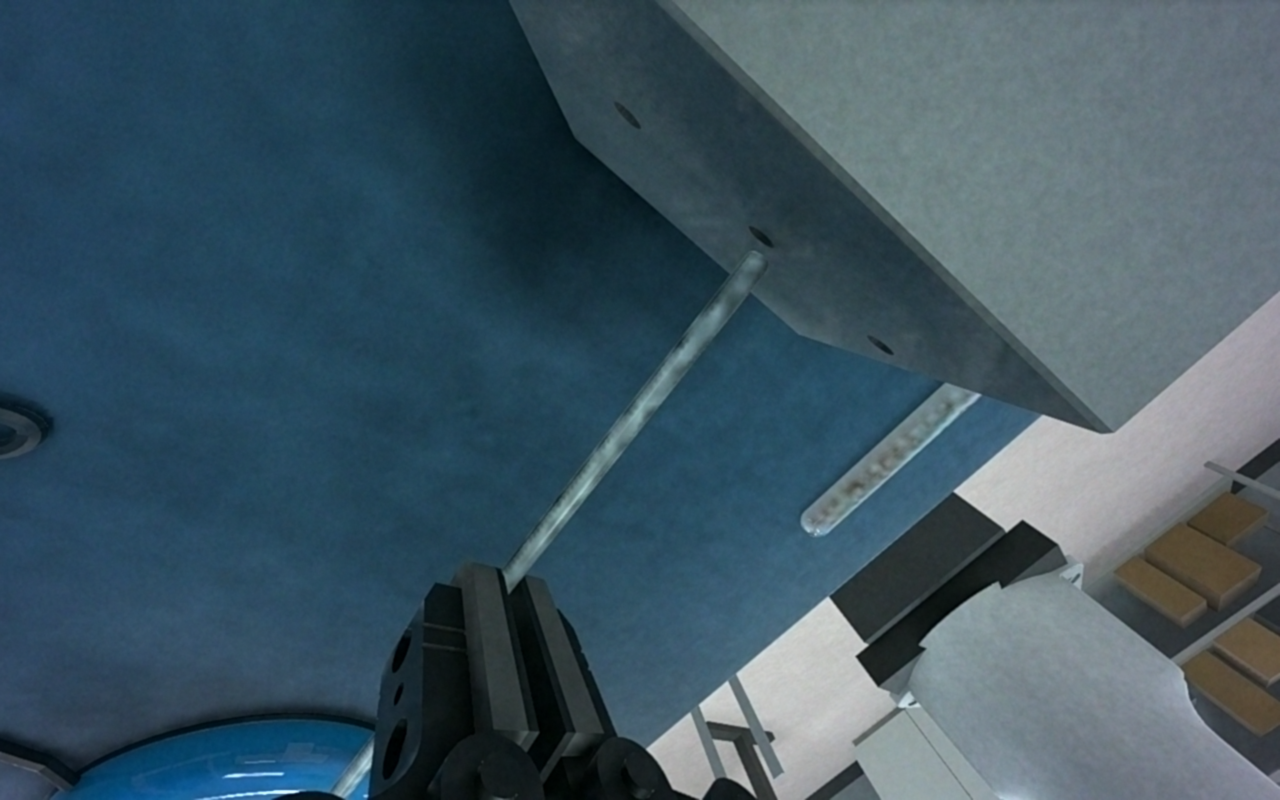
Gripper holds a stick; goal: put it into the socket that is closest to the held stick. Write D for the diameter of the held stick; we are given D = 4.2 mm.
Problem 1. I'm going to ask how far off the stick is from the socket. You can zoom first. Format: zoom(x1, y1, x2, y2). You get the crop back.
zoom(630, 210, 860, 440)
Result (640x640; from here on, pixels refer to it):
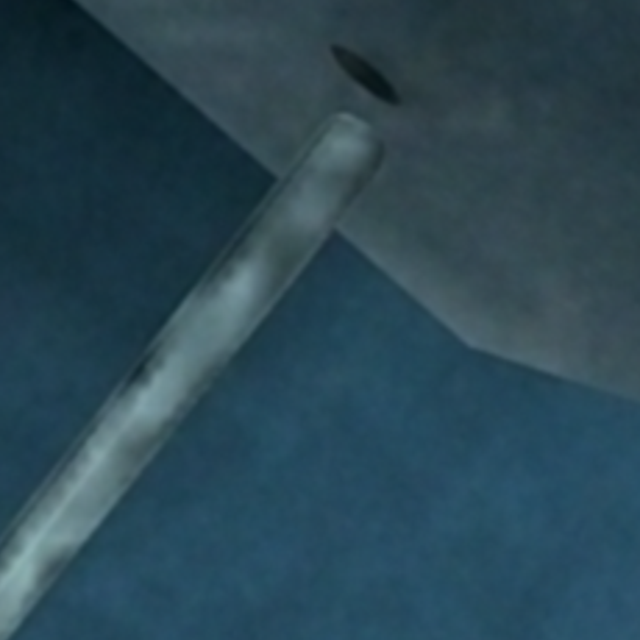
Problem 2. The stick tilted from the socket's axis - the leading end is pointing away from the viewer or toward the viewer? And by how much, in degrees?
0 deg
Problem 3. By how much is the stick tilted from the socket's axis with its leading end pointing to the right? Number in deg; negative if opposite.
-2
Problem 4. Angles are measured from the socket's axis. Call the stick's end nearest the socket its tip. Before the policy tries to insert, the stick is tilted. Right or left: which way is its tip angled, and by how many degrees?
Left, 2 degrees
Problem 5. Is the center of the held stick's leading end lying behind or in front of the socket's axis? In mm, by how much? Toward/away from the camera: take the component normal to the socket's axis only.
in front, 3 mm
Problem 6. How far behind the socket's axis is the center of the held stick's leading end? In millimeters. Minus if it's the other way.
-3
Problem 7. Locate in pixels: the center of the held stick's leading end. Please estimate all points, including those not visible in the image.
[366, 128]
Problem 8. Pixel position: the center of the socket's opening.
[365, 75]
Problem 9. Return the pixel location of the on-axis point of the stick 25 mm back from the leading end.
[102, 463]
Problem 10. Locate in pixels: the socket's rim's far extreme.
[358, 84]
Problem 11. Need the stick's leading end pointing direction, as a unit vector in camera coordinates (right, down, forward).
[0.60, -0.77, -0.21]
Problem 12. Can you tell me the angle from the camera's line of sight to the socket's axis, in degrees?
77 deg
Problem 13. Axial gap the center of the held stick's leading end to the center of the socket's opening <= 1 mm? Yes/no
no
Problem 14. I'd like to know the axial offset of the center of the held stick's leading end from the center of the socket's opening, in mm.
3 mm
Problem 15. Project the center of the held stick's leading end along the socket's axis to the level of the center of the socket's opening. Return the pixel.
[399, 88]
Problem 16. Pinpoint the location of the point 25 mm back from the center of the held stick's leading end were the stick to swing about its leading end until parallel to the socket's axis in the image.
[91, 454]
